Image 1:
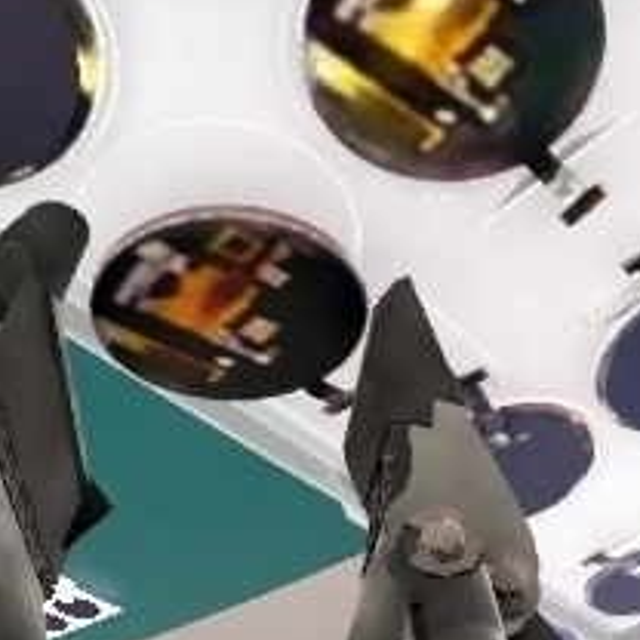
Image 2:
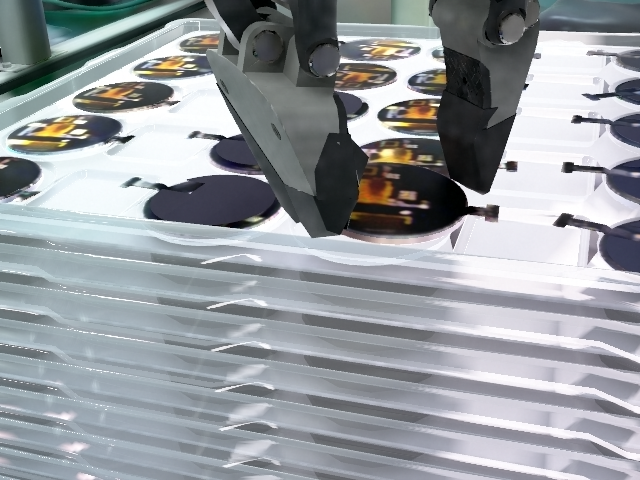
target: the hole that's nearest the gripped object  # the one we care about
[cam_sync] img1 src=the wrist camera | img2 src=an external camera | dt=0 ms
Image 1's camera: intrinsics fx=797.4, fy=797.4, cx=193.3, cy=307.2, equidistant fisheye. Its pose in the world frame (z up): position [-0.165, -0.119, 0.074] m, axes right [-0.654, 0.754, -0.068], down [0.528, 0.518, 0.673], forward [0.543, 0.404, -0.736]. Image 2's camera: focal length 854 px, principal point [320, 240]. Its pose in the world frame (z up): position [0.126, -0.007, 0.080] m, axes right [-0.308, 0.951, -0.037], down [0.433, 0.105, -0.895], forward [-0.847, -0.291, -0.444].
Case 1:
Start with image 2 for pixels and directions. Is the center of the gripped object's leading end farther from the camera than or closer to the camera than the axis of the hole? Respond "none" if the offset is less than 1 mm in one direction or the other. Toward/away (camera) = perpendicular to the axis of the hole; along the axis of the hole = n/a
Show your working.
Image 2: leading end at [388, 205], hole at [371, 220]
Image 1: leading end at [228, 307], hole at [213, 252]
Let g be the gap along the axis, d the offset away from image 2's camera, and s the offset to the right in image 2
s ≈ 5.3 mm
In image 2 it looks 4.3 mm out along the axis: 0.91 g + 0.42 d = 4.3
In image 1 it looks 8.8 mm out along the axis: 0.62 g - 0.72 d + 0.32 s = 8.8
Solving: g = 6.6 mm, d = -4.1 mm
Final answer: closer
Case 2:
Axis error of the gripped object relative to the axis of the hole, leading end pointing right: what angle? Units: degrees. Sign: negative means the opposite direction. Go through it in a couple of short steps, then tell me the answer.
Leading end at [388, 205]
10 mm back along its center line: [390, 175]
If it were straight, that would be at [388, 173]
The difference has a component of 2.0 px right
At about 3.48 px/mm, that's 2.0 / 3.48 = 0.6 mm
Its tail end leans asin(0.6 / 10) = 3° that way, so its leading end points left
Final answer: -3
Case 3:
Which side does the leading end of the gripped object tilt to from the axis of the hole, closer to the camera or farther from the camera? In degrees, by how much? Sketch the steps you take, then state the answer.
If it were straight, the gripped object would be seen about 66° from end-on
It's seen about 61° from end-on
Its tail end leans 66 - 61 = 5° closer to the camera, so its leading end points farther from the camera
Final answer: farther, 5°
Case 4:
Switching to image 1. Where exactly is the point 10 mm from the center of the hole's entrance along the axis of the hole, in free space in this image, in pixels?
[210, 292]
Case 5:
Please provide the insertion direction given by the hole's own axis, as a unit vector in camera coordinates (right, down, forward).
[0.07, -0.67, 0.74]
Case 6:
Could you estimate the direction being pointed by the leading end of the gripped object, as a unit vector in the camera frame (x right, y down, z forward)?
[0.05, -0.74, 0.66]
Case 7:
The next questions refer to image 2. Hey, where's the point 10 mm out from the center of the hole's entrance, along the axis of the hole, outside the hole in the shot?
[370, 189]
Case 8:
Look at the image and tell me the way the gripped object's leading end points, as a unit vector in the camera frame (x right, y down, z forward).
[-0.01, 0.85, 0.52]
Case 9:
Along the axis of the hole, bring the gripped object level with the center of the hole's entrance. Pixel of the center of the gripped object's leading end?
[388, 225]
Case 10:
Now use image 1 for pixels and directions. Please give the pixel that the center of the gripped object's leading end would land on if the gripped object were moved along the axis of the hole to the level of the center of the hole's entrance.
[230, 281]
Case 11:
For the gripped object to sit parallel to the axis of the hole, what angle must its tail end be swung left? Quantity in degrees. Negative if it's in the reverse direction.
1
